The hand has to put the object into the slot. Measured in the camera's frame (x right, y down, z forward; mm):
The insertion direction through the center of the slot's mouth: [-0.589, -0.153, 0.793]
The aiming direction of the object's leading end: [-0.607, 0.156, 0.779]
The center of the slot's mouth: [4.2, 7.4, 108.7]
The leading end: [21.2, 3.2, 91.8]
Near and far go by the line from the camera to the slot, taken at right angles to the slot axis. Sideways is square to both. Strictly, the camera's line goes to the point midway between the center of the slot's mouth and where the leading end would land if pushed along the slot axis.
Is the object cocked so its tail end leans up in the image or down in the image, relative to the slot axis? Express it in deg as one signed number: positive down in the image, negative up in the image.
-17.6
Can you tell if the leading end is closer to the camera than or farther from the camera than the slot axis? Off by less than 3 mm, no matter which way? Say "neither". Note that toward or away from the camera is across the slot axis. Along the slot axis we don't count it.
neither
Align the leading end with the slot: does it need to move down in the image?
Yes
